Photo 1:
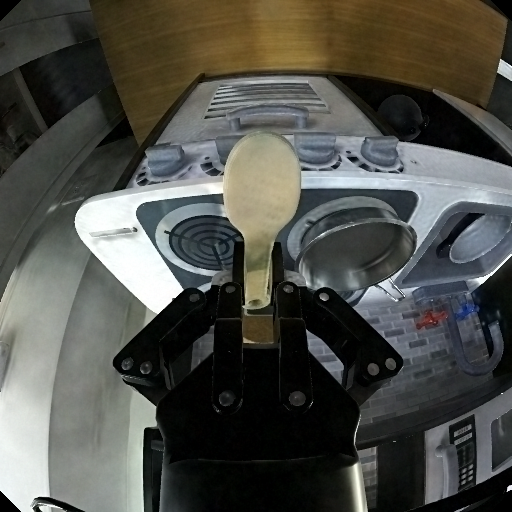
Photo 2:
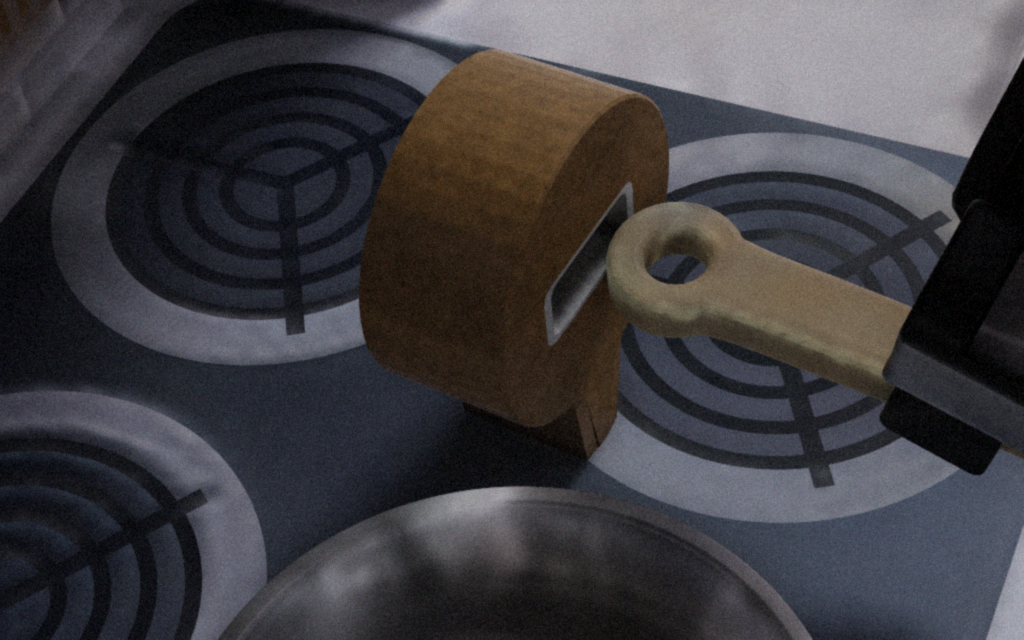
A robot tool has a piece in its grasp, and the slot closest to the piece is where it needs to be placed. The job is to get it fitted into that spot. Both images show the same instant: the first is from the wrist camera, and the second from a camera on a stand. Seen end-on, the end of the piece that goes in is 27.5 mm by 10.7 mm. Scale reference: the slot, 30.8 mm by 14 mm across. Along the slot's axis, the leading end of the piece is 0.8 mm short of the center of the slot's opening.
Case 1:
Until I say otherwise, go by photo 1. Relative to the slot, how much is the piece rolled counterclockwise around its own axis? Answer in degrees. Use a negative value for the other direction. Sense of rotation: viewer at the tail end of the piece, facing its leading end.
+7

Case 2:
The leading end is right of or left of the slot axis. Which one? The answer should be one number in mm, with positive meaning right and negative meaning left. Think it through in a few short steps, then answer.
Leading end at x=254, y=305, slot at x=263, y=307
Gap along the axis ≈ 0.8 mm
Pushed straight in, it lands at x=254, y=305
Its miss has a component of 9.3 px left
Scale that way ≈ 1.08 px/mm
Offset = 9.3 / 1.08 = 8.6 mm
Answer: -8.6

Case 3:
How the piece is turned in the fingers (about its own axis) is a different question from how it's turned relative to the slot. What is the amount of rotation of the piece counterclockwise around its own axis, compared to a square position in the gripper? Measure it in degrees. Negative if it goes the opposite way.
+7

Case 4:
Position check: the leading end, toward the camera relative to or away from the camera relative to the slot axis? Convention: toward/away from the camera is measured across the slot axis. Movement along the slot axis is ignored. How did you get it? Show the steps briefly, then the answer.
Photo 1: leading end at x=254, y=305, slot at x=263, y=307
Photo 2: leading end at x=615, y=244, slot at x=590, y=263
Let g be the gap along the axis, d the offset away from photo 1's camera, and s the offset to the right in photo 1
s ≈ -8.7 mm
In photo 1 it looks 1.1 mm out along the axis: 0.39 g + 0.92 d + 0.05 s = 1.1
In photo 2 it looks 3.2 mm out along the axis: 0.93 g + 0.25 d - 0.25 s = 3.2
Solving: g = 0.7 mm, d = 1.4 mm
Answer: Away

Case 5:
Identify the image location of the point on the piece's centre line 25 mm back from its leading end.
x=255, y=291

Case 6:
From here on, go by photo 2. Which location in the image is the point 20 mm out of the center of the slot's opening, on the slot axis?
x=682, y=296

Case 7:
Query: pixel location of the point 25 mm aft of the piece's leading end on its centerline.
x=728, y=290

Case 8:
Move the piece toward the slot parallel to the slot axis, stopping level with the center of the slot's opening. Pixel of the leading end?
x=611, y=243
